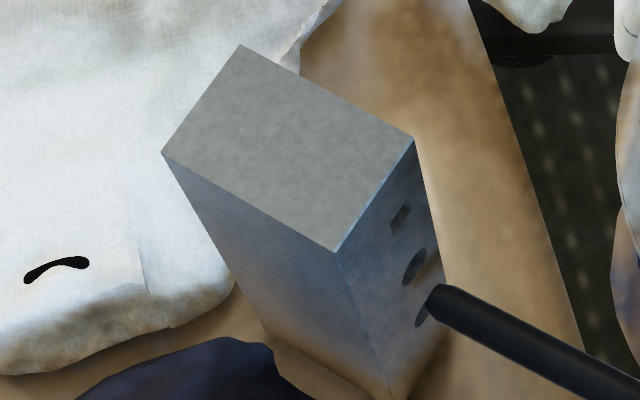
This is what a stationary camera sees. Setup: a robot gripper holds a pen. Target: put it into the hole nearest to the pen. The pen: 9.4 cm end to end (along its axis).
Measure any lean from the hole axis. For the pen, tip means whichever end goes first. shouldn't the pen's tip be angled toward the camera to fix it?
yes

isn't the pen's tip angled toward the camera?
no

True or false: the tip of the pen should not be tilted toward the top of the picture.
False

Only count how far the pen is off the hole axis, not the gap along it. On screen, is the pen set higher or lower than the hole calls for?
lower

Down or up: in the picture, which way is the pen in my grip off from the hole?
down

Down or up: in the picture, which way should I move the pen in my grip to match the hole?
up
